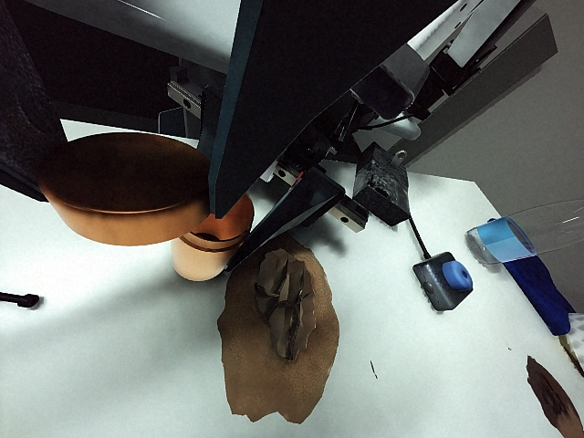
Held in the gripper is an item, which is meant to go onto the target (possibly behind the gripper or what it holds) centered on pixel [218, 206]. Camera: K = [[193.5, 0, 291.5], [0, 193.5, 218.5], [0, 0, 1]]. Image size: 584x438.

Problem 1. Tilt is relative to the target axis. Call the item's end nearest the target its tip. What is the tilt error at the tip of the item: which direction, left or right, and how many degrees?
Right, 7°
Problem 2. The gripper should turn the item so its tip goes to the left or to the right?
So the tip goes to the left.
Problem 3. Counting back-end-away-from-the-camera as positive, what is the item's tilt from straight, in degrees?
14 degrees
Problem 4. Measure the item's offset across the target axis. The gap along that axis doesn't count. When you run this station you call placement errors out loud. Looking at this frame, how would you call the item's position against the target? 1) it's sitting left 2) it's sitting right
1
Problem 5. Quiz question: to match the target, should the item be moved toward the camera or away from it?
Away from it
